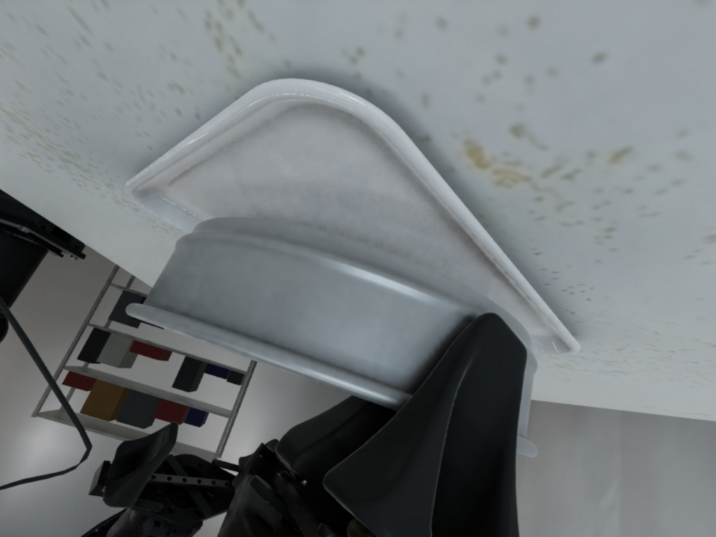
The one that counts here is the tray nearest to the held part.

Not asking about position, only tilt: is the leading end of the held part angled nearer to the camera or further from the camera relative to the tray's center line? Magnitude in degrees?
0°

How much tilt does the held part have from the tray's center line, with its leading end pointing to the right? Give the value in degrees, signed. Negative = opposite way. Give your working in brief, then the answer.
Leading end at (354, 303)
30 mm back along its center line: (338, 352)
If it were straight, that would be at (339, 353)
The difference has a component of 1.6 px to the left
At about 1.76 px/mm, that's 1.6 / 1.76 = 0.9 mm
Its back end leans asin(0.9 / 30) = 2° that way, so its leading end points to the right
Final answer: 2

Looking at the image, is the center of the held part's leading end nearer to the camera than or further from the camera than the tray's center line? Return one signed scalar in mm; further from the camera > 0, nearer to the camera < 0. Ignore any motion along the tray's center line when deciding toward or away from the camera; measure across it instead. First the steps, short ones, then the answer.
Leading end at (354, 303), tray at (367, 283)
Gap along the axis ≈ 18.0 mm
Pushed straight on, it lands at (363, 276)
Its miss has a component of 5.5 px nearer to the camera
Scale that way ≈ 0.48 px/mm
Offset = 5.5 / 0.48 = 11.5 mm
Final answer: -11.5

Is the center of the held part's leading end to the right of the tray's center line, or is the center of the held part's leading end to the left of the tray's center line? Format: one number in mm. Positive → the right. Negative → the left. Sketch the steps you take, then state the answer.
Leading end at (354, 303), tray at (367, 283)
Gap along the axis ≈ 18.0 mm
Pushed straight on, it lands at (363, 276)
Its miss has a component of 5.6 px to the left
Scale that way ≈ 1.6 px/mm
Offset = 5.6 / 1.6 = 3.5 mm
Final answer: -3.5

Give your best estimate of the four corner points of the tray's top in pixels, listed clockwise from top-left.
(111, 194), (321, 40), (590, 361), (376, 332)

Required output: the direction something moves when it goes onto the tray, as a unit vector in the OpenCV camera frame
[0.28, -0.90, 0.32]

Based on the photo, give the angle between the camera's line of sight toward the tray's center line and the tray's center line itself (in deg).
73

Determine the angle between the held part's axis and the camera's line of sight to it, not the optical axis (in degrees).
77
